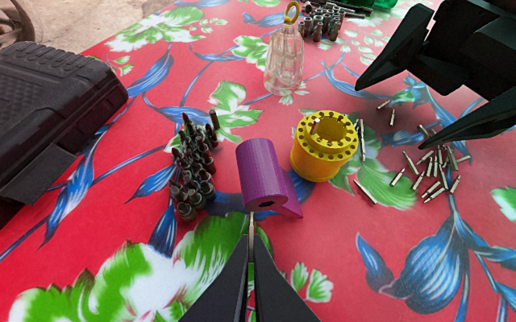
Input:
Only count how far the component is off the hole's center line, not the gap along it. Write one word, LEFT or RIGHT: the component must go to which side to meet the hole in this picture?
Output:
RIGHT
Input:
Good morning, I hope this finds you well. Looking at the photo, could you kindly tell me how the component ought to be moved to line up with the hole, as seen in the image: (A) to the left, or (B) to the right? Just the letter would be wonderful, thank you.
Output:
B
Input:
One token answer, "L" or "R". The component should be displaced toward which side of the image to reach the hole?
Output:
R
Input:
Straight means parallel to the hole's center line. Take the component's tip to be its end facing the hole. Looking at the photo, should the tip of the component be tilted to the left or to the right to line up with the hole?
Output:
To the left.
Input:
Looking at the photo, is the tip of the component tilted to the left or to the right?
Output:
To the right.
